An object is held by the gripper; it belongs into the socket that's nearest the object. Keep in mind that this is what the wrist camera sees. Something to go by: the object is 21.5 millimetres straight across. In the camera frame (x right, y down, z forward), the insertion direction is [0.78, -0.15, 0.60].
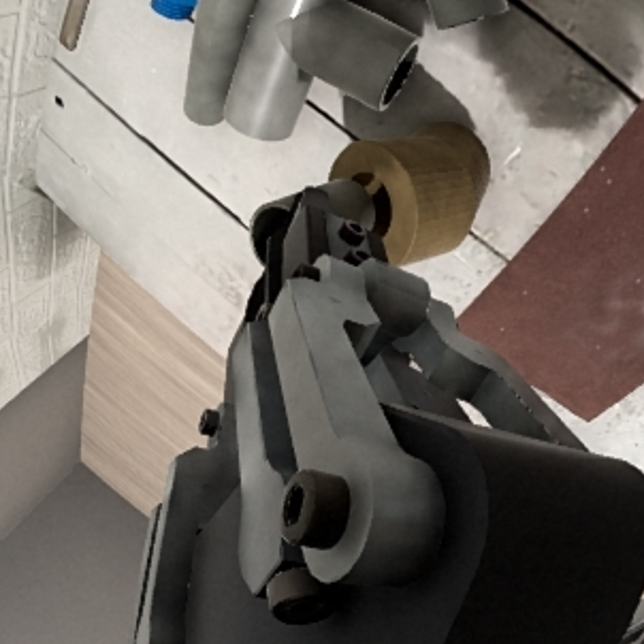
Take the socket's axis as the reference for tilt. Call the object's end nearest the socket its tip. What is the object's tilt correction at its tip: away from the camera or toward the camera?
The tip needs 20° toward the camera.
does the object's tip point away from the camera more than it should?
yes
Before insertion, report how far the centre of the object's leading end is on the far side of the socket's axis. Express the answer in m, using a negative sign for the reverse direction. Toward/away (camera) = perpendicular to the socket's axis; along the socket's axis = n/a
0.003
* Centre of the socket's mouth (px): (366, 207)
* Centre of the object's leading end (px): (346, 210)
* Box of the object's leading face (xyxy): [318, 178, 375, 241]
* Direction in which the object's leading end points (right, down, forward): [0.50, -0.23, 0.84]
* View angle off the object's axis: 32°
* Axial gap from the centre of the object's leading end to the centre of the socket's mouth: 0.007 m
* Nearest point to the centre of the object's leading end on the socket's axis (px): (351, 210)
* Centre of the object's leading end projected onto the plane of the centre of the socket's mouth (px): (361, 207)
